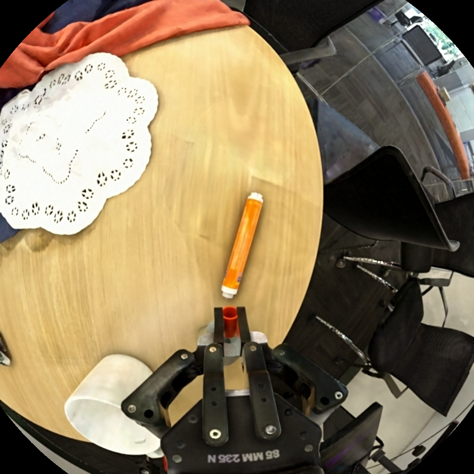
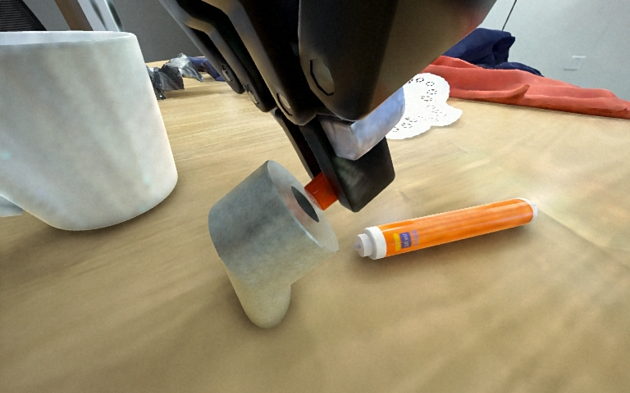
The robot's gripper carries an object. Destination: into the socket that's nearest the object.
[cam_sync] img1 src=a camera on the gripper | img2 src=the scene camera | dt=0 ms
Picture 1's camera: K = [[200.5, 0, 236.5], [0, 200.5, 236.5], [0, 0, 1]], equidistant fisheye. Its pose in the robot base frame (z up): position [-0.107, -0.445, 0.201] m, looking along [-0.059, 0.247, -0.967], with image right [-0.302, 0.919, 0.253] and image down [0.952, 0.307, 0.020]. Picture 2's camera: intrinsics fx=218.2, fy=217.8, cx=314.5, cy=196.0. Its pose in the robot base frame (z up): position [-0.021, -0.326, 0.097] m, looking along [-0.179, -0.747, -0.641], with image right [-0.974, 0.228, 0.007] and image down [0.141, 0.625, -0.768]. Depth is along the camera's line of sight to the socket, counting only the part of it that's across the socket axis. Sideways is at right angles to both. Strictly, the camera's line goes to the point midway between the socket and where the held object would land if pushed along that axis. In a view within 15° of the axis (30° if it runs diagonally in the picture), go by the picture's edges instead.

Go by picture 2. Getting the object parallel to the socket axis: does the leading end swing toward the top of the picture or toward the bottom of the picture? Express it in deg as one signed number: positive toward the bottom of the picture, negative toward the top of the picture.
-2

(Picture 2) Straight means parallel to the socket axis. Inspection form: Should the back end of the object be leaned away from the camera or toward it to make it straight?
The back end should be leaned 19° toward the camera.

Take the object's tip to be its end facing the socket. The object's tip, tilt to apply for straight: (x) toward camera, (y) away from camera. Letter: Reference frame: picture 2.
y

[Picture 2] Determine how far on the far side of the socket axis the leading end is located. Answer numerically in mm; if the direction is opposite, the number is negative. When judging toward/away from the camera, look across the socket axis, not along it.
0.3
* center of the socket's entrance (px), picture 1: x=228, y=335
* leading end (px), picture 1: x=229, y=333
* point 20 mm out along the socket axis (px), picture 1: x=235, y=325
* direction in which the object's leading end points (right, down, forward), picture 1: [-0.03, 0.92, 0.40]
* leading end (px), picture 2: x=312, y=199
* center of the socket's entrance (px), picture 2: x=305, y=204
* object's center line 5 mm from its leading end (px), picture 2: x=323, y=191
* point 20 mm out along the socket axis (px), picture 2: x=349, y=170
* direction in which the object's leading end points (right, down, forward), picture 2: [-0.76, 0.63, -0.17]
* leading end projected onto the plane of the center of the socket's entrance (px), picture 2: x=306, y=204
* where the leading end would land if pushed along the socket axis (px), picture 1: x=228, y=335
